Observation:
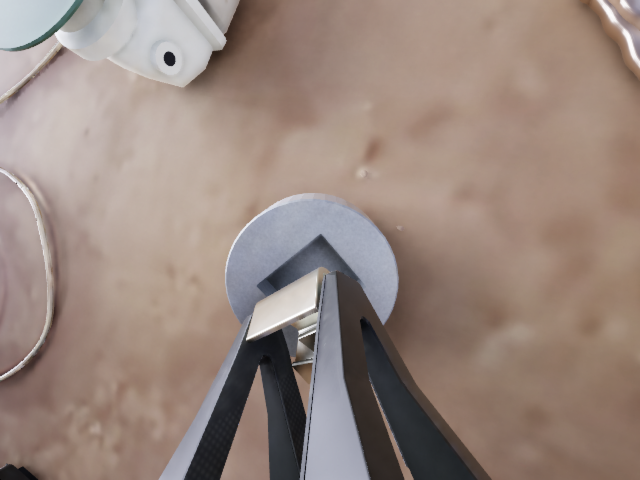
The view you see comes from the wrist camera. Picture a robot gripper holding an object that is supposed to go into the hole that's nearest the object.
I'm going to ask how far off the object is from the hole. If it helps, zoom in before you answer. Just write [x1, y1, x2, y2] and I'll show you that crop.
[210, 190, 430, 410]
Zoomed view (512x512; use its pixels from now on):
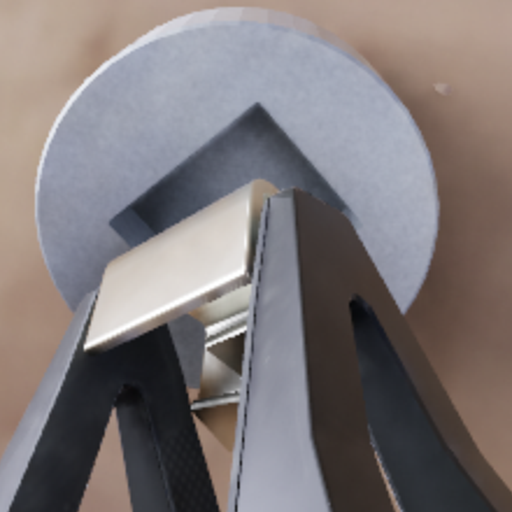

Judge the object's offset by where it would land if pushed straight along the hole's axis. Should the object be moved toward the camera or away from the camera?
away from the camera

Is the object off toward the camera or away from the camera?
toward the camera

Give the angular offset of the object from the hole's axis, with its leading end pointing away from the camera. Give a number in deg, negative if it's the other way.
-25.6

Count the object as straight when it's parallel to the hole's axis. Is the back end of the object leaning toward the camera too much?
No

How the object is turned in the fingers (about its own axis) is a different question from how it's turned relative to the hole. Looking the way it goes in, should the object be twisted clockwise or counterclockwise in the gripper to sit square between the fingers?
It should be twisted clockwise in the gripper.

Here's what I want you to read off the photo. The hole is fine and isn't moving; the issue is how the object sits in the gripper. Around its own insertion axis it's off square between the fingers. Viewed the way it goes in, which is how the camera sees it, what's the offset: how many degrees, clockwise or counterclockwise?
1.9 degrees counterclockwise

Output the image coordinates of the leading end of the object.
[232, 253]

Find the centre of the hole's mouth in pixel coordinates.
[235, 224]

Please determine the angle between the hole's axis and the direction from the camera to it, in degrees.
25.2 deg

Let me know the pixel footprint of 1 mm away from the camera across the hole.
4.8

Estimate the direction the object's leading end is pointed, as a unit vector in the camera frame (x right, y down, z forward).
[0.05, -0.65, 0.76]

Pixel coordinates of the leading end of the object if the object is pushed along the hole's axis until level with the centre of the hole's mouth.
[237, 211]

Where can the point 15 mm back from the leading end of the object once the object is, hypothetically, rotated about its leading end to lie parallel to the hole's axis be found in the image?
[226, 304]
